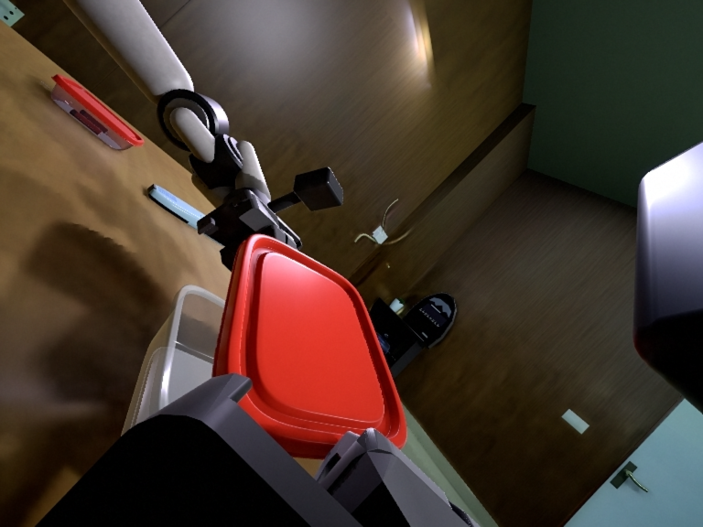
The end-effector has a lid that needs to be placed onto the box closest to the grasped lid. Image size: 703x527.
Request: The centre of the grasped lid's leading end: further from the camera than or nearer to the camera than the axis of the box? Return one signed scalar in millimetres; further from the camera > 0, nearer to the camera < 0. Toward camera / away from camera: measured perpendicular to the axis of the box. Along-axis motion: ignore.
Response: -5.1
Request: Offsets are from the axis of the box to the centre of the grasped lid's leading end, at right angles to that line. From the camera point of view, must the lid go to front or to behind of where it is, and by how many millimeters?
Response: To behind, 5.1 mm
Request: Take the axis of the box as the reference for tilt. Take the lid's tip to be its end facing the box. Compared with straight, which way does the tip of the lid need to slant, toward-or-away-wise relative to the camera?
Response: Toward the camera
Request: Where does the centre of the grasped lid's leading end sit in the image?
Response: (313, 328)
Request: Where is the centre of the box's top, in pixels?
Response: (251, 368)
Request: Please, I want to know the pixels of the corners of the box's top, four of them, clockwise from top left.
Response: (181, 273), (286, 338), (344, 495), (142, 461)
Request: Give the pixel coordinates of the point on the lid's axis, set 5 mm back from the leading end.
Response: (317, 323)
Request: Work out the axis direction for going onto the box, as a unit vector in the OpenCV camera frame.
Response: [-0.71, 0.70, -0.03]
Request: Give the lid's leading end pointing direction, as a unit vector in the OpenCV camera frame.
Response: [-0.65, 0.68, 0.32]
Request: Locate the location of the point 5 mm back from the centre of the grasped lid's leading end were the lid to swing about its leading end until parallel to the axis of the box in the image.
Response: (318, 323)
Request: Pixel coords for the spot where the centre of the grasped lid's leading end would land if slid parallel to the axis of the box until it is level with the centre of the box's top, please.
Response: (258, 382)
